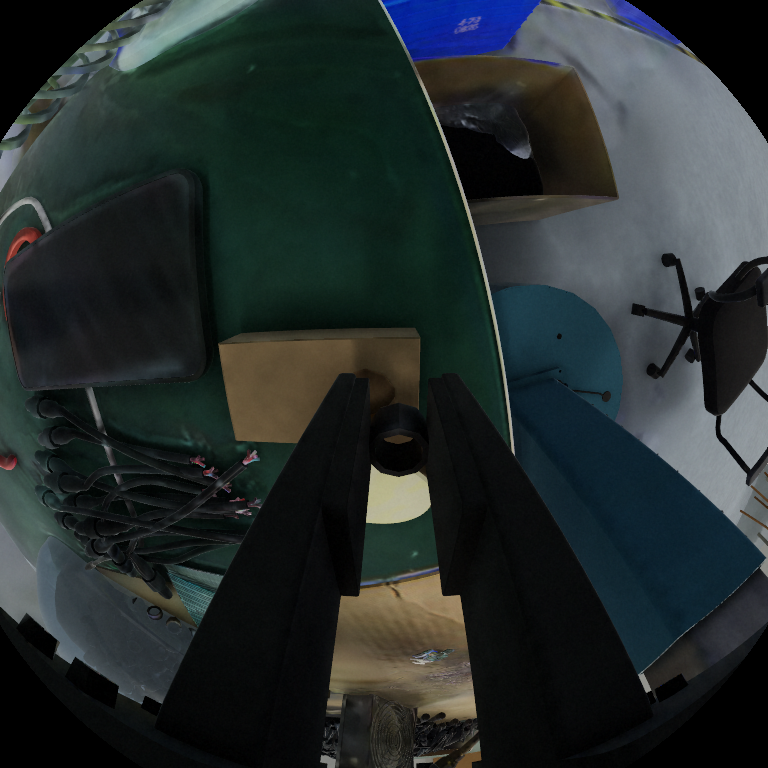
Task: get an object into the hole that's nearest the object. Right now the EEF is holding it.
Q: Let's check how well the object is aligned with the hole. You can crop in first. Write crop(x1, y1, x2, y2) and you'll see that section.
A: crop(290, 290, 490, 490)
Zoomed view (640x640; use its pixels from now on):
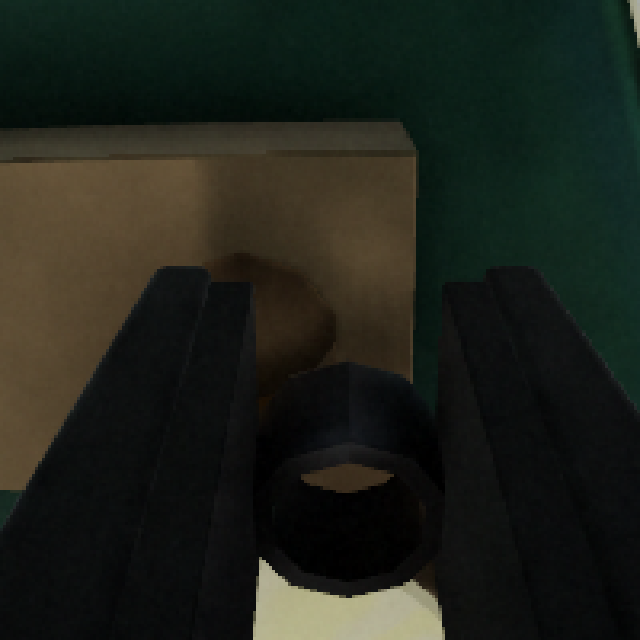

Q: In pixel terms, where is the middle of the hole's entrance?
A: [244, 343]

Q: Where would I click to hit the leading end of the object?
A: [346, 438]

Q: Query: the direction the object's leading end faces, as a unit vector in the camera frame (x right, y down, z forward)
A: [0.02, -0.46, 0.89]

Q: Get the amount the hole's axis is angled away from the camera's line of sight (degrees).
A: 22

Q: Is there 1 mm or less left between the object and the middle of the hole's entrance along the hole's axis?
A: no

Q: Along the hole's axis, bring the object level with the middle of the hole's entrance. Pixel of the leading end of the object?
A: [342, 378]

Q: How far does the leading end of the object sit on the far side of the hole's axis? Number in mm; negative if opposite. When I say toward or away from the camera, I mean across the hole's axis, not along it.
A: 2.9

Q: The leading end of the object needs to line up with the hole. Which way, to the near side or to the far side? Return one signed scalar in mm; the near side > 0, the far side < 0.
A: 2.9

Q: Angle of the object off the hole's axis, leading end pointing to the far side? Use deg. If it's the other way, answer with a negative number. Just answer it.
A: -8

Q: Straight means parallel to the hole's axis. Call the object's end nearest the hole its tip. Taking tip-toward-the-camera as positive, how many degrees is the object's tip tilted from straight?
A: 8 degrees

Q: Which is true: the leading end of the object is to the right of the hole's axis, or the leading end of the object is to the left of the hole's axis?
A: right

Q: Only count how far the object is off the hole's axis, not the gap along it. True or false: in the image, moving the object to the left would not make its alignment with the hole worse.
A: True

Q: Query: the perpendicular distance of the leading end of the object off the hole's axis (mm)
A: 9.4

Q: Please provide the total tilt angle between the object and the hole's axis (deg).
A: 8
